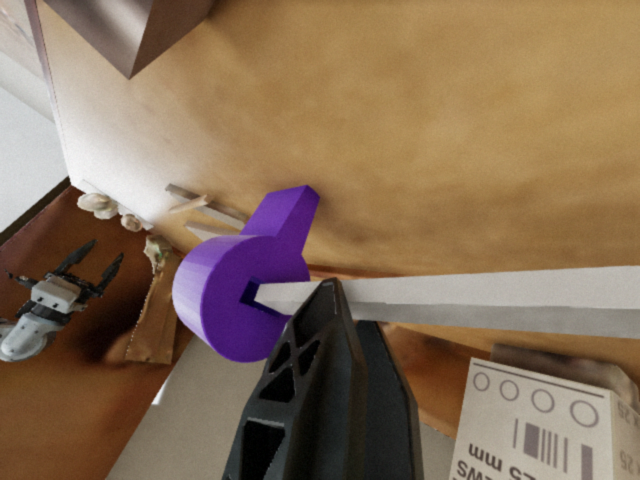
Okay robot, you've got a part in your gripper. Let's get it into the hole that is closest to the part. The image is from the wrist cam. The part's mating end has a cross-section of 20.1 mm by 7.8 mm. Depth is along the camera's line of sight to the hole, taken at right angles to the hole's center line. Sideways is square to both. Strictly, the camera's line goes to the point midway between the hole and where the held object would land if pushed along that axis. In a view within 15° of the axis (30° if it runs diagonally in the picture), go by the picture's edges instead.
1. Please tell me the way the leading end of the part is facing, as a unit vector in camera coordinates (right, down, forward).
[-0.76, 0.14, 0.63]
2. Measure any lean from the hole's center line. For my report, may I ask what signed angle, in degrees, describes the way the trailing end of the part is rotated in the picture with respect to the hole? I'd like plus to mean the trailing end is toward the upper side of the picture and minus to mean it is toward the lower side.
+11°
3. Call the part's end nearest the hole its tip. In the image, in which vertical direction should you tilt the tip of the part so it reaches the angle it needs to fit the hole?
Up
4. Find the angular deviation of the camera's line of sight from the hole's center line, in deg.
35°
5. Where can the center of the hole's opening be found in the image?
(266, 297)
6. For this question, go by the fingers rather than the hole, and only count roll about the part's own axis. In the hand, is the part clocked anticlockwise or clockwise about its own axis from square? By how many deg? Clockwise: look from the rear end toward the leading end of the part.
anticlockwise, 7°
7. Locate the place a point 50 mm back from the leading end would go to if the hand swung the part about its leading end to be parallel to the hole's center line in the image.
(358, 329)
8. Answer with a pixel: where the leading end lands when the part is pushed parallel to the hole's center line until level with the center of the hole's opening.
(266, 297)
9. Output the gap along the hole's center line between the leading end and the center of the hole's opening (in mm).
5.1 mm
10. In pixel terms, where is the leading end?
(272, 299)
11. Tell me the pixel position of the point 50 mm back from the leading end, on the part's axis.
(364, 301)
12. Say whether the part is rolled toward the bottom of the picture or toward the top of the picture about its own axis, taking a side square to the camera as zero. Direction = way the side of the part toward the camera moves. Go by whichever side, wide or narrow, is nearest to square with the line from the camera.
up
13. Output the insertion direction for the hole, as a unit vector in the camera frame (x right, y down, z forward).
[-0.70, -0.02, 0.71]
